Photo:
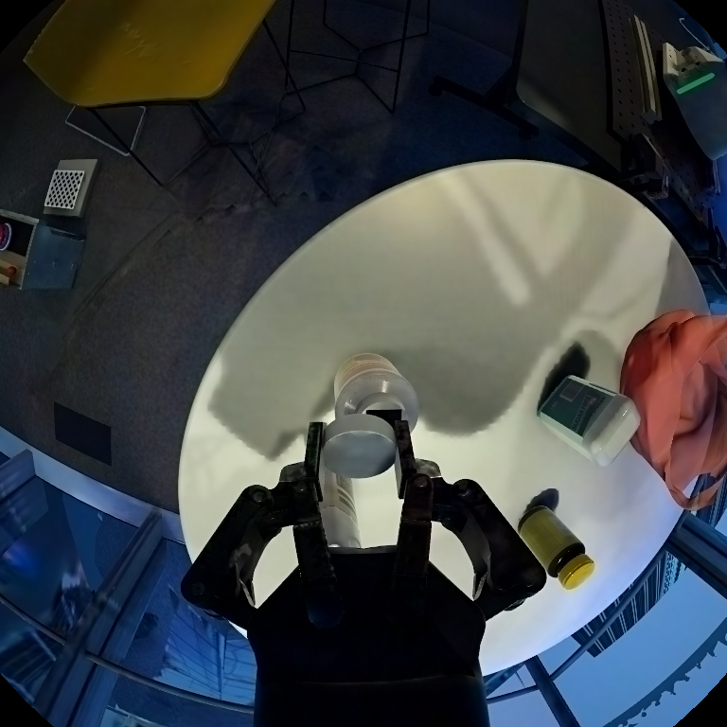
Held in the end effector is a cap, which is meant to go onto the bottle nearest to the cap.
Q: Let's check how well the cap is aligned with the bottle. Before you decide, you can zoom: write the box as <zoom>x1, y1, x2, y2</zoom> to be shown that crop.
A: <zoom>280, 310, 490, 520</zoom>
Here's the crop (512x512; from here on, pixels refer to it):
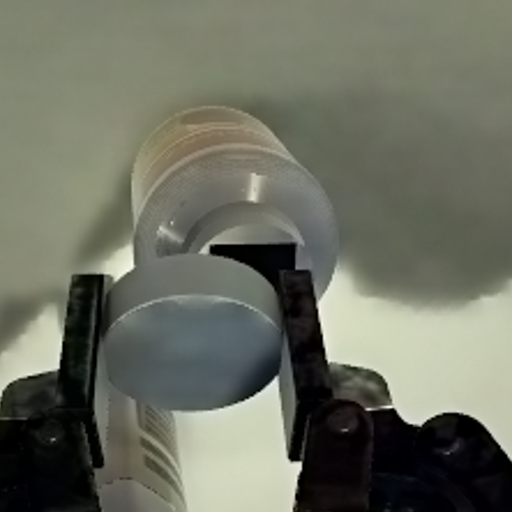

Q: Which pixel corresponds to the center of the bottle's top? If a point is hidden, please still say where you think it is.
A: [251, 284]

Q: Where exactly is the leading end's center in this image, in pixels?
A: [191, 317]

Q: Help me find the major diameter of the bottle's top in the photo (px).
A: 129 px

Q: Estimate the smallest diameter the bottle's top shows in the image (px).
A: 115 px

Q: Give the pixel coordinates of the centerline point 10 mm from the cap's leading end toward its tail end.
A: [192, 352]

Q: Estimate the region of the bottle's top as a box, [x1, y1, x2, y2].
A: [187, 223, 314, 342]

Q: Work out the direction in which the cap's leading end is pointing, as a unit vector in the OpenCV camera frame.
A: [-0.04, -0.57, 0.82]

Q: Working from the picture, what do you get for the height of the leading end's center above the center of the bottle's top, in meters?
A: 0.0153 m

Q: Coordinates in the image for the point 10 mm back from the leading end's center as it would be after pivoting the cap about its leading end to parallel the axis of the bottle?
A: [195, 337]

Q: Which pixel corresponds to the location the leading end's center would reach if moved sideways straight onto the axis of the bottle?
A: [262, 311]

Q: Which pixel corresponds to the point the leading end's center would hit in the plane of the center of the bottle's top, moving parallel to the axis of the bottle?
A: [185, 290]

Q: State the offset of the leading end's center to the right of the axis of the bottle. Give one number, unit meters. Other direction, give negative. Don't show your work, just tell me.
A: -0.0155

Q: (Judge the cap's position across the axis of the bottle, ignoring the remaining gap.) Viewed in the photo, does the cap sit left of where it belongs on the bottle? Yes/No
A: Yes

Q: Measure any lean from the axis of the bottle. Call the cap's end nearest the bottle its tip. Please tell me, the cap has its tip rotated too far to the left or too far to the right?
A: Too far to the right.

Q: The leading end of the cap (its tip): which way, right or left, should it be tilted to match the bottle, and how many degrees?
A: Left, 9°

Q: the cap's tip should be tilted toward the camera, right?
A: no

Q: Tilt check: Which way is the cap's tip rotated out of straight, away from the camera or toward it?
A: The tip is rotated 22° toward the camera.
